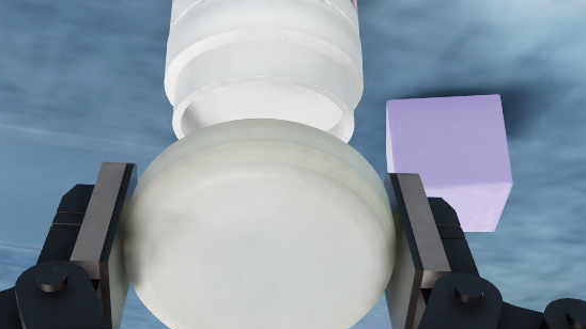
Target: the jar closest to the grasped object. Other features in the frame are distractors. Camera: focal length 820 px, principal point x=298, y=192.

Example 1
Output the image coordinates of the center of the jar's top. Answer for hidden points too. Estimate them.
x=263, y=128

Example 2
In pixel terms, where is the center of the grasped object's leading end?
x=260, y=226

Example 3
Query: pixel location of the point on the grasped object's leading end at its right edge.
x=390, y=227

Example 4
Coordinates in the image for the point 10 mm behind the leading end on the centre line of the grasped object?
x=260, y=258

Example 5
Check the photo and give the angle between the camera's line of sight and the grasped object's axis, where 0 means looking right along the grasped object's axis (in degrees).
40°

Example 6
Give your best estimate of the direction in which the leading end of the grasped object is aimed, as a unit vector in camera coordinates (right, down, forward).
[-0.03, -0.61, 0.79]

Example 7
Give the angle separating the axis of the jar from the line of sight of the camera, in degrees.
59°

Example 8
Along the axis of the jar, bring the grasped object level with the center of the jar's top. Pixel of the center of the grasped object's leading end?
x=262, y=99

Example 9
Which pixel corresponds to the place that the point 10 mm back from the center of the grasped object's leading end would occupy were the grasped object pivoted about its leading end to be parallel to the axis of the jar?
x=260, y=270

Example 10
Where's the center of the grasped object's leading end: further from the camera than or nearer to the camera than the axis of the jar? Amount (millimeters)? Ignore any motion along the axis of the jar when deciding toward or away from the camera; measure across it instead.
Nearer, 13 mm

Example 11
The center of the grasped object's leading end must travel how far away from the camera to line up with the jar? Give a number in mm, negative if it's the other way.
13

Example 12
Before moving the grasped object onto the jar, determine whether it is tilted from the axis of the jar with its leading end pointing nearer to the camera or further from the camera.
Further

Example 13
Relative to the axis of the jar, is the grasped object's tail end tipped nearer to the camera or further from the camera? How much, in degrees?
Nearer, 26°

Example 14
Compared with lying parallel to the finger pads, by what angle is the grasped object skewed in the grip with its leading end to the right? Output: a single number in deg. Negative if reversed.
0

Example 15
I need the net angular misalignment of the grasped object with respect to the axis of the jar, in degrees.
26°
